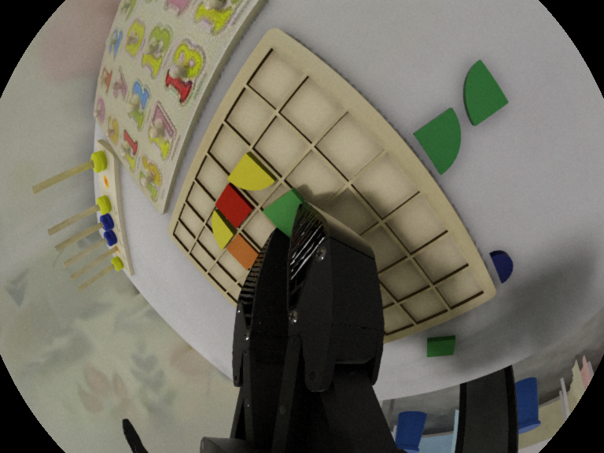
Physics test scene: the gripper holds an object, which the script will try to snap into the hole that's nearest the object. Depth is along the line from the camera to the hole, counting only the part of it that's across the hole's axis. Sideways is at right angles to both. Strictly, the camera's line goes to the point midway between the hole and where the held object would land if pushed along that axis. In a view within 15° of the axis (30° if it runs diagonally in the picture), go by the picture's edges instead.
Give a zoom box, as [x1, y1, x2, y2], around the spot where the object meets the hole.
[230, 130, 360, 260]
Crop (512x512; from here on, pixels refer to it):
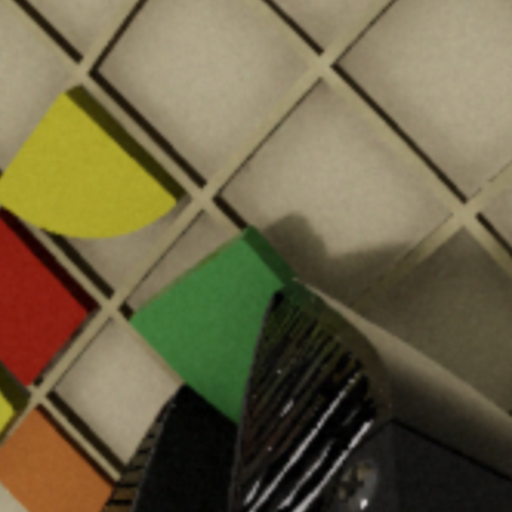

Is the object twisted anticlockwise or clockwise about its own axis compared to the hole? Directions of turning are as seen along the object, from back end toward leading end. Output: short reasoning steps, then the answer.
Across its leading end, its midline runs from (192, 266) to (299, 384)
Matched to the hole, that would run from (183, 274) to (309, 378)
So it's rolled about 10° clockwise
=> Clockwise

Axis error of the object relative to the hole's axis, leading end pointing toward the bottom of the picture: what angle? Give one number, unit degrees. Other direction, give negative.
-11

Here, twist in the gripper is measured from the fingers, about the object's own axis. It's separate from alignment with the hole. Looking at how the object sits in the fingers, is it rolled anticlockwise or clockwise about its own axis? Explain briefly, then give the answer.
Across its leading end, its midline runs from (192, 266) to (299, 384)
Square in the fingers, that would run from (182, 274) to (309, 377)
So it's rolled about 10° clockwise
=> Clockwise

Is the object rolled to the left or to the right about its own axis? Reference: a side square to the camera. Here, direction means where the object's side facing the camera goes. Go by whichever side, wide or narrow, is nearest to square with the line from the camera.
Right

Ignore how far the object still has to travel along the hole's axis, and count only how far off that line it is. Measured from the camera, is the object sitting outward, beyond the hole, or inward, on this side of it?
Inward

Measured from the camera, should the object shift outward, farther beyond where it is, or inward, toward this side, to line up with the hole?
Outward
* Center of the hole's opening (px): (213, 319)
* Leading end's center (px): (247, 326)
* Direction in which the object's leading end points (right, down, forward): [0.25, -0.59, 0.77]
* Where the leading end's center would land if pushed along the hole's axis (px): (261, 313)
